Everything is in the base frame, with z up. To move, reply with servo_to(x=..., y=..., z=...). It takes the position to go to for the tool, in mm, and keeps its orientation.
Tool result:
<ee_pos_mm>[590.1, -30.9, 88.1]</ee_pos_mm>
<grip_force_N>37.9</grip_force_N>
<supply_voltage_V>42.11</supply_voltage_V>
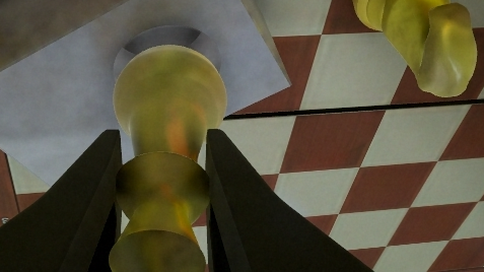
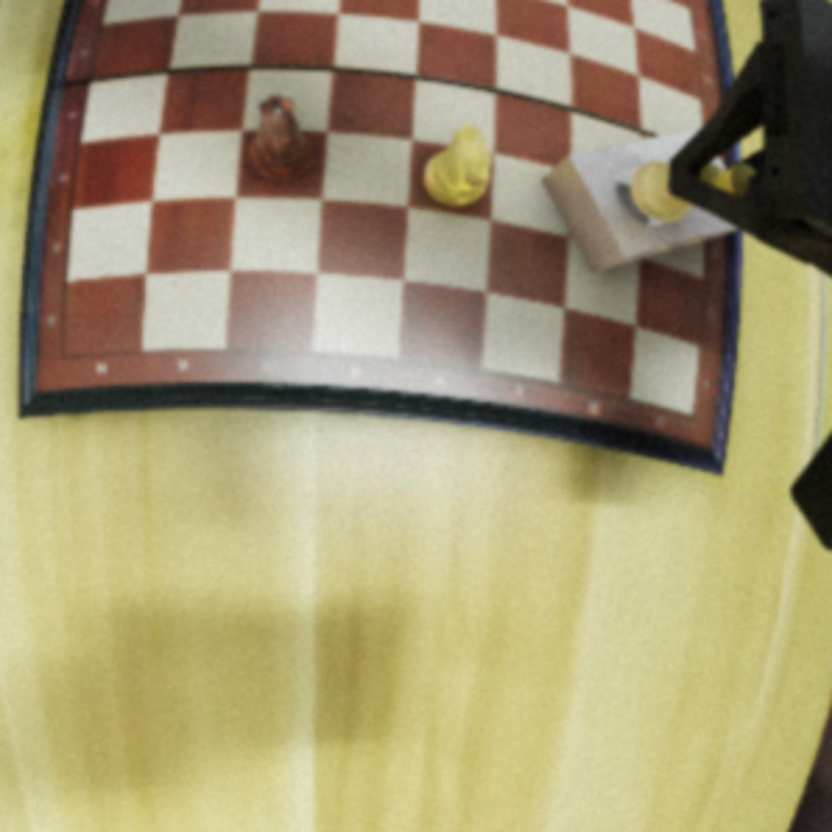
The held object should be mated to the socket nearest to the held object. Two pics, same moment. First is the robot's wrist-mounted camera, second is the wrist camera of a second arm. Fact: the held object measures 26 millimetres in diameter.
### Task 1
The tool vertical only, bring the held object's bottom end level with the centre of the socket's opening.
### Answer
servo_to(x=590.1, y=-30.9, z=80.5)
